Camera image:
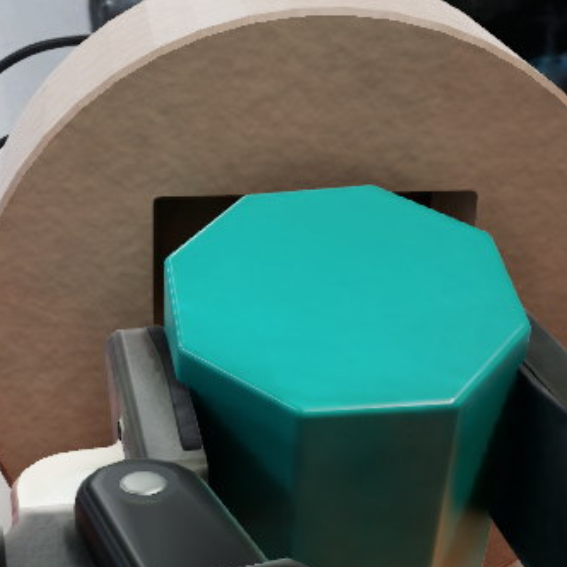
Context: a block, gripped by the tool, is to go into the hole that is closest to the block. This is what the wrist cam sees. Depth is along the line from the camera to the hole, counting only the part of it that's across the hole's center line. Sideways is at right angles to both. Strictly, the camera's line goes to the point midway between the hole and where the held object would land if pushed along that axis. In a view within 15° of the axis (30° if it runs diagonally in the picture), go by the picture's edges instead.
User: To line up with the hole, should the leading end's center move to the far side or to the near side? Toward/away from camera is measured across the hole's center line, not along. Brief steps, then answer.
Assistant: Leading end at (299, 315), hole at (308, 348)
Gap along the axis ≈ 8.8 mm
Pushed straight in, it lands at (289, 288)
Its miss has a component of 62.9 px to the near side
Scale that way ≈ 6.78 px/mm
Offset = 62.9 / 6.78 = 9.3 mm
=> Far side

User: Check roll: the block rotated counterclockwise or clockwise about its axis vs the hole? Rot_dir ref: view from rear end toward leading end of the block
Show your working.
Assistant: Across its leading end, its midline runs from (227, 321) to (371, 309)
Matched to the hole, that would run from (227, 319) to (370, 311)
So it's rolled about 2° counterclockwise
=> Counterclockwise

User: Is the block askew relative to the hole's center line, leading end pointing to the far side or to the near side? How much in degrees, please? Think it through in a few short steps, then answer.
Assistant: Leading end at (299, 315)
30 mm back along its center line: (354, 490)
If it were straight, that would be at (341, 428)
The difference has a component of 69.0 px to the far side
At about 8.03 px/mm, that's 69.0 / 8.03 = 8.6 mm
Its rear end leans asin(8.6 / 30) = 17° that way, so its leading end points to the near side
=> 17 deg to the near side
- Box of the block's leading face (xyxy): [224, 181, 385, 432]
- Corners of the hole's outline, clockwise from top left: (152, 196), (478, 190), (452, 489), (153, 493)
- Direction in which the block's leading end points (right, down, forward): [-0.05, -0.60, 0.80]
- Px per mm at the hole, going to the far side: 6.7
